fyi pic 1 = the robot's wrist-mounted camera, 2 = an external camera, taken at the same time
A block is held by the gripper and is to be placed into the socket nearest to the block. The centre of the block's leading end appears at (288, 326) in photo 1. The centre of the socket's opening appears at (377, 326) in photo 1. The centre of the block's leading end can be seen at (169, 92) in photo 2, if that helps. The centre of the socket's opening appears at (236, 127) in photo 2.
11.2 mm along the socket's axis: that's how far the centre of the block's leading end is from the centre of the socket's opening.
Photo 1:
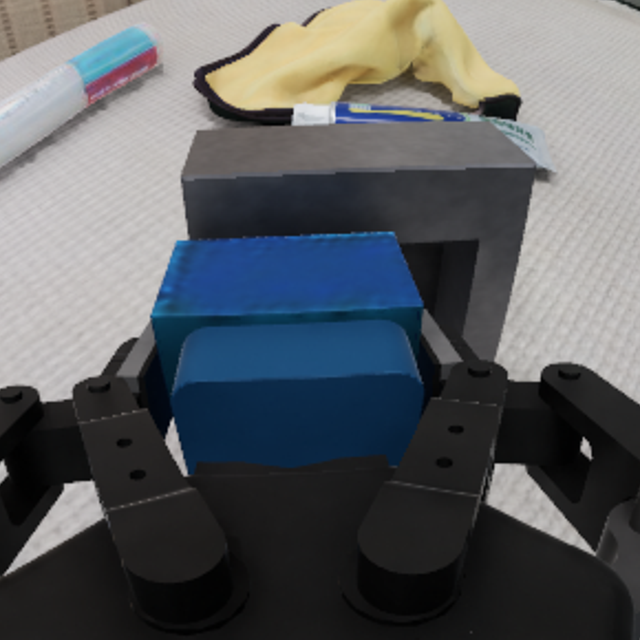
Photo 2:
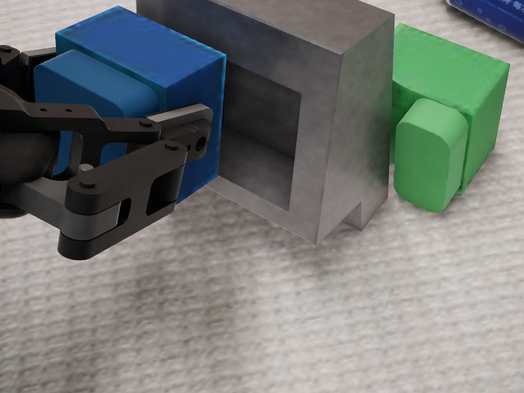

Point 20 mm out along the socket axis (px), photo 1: (387, 366)
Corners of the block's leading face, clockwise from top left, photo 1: (176, 239), (393, 231), (381, 394), (203, 401)
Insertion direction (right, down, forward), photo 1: [-0.06, -0.47, 0.88]
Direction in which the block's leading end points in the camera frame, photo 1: [-0.04, -0.42, 0.91]
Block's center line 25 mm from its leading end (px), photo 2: (130, 113)
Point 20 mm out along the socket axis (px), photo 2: (209, 148)
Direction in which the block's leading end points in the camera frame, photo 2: [0.60, -0.45, 0.66]
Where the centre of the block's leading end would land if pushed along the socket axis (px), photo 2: (184, 81)
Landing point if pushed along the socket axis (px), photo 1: (287, 305)
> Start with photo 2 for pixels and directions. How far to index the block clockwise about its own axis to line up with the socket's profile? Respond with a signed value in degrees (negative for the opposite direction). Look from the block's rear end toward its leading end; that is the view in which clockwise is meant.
0
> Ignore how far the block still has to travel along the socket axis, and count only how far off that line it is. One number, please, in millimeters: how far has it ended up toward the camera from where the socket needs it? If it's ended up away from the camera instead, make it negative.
-11.5 mm
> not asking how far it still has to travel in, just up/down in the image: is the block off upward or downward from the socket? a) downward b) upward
b
